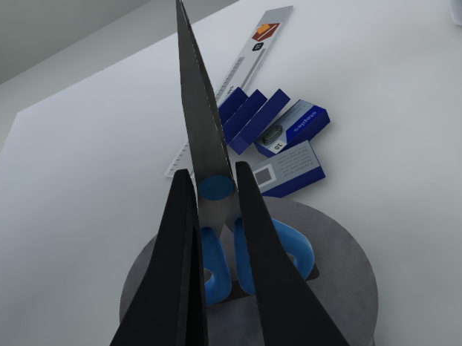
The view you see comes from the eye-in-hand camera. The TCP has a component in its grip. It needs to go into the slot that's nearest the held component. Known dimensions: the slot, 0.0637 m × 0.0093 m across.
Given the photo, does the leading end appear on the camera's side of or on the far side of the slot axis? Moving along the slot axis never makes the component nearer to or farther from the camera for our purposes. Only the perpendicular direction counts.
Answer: Camera's side

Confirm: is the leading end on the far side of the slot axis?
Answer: No

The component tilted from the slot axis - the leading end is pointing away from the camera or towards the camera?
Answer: Away

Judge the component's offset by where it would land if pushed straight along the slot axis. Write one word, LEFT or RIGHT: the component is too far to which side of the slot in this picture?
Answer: LEFT

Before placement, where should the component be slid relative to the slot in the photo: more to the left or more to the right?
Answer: It should be slid more to the right.

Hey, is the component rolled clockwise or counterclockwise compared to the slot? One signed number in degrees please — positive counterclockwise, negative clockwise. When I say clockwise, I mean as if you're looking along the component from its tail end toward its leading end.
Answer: -5

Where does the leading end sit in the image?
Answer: (238, 293)

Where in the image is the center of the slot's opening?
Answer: (246, 287)

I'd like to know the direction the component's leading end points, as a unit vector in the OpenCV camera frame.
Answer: [0.08, 0.57, 0.81]

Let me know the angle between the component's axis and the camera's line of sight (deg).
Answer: 26°

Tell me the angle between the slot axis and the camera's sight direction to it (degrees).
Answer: 33°

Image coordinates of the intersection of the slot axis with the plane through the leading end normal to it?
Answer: (245, 285)

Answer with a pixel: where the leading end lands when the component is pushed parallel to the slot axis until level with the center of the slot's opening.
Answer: (238, 295)
